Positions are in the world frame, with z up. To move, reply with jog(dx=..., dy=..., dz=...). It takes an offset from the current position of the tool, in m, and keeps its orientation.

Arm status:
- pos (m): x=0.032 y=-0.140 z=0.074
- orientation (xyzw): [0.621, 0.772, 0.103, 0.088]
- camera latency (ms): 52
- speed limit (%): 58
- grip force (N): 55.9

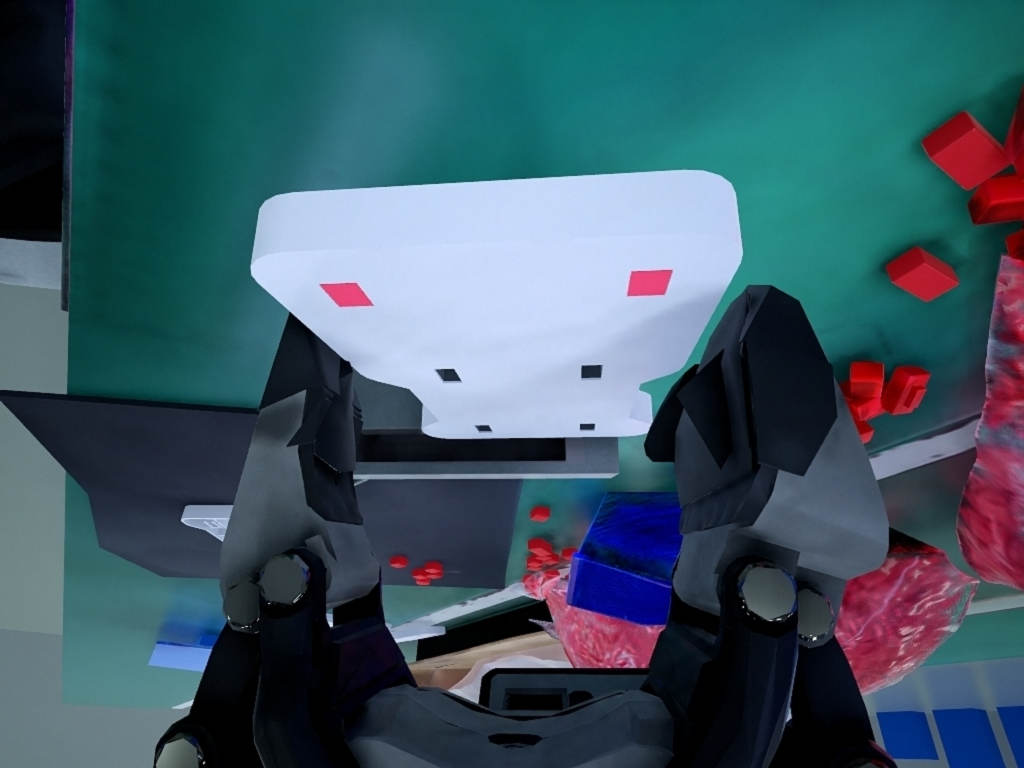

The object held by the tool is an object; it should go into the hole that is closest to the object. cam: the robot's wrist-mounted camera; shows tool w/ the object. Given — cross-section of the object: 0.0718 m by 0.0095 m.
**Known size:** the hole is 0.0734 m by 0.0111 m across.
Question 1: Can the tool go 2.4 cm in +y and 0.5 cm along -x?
jog(dx=-0.005, dy=0.024, dz=0.000)
